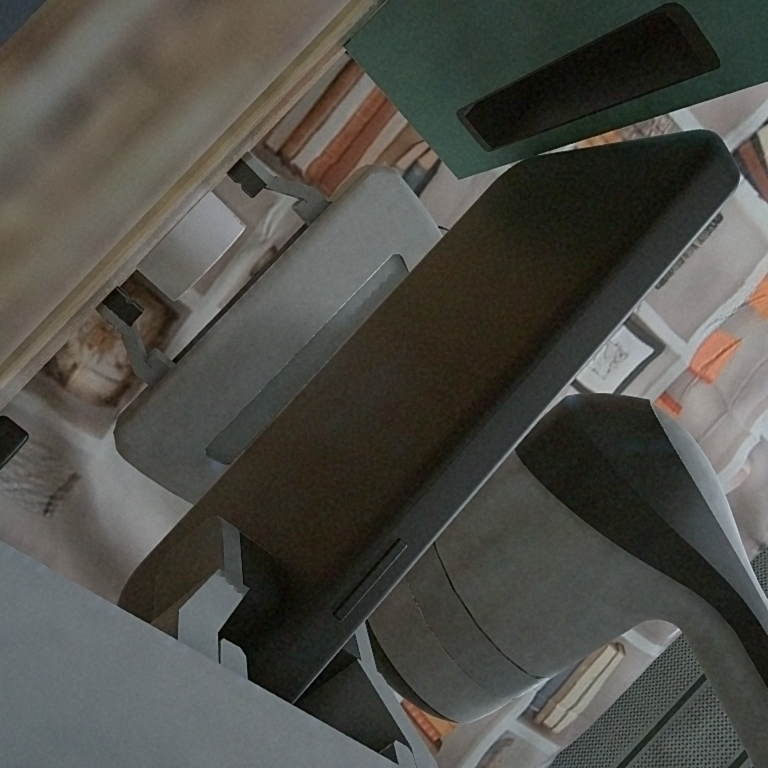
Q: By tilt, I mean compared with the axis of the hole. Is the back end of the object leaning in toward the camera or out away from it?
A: away
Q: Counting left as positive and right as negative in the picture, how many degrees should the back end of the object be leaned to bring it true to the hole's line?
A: -1.6°
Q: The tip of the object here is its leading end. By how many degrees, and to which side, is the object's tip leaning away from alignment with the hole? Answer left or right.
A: 1.6 degrees, right
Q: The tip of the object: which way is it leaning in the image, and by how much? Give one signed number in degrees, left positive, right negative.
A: -1.6°
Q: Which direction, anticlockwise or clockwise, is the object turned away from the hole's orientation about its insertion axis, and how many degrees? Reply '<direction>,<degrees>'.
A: clockwise,3.9
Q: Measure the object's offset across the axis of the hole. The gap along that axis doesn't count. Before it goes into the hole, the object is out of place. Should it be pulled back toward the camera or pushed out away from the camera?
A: Pulled back
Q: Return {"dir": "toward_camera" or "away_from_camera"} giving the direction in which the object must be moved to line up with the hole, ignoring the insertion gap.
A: {"dir": "toward_camera"}
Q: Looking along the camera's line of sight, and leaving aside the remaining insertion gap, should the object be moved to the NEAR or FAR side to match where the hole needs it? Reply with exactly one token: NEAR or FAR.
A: NEAR
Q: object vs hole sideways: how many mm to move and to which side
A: 21.4 mm, left
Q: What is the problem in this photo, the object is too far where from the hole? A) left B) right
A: B
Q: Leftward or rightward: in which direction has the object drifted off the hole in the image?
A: Rightward
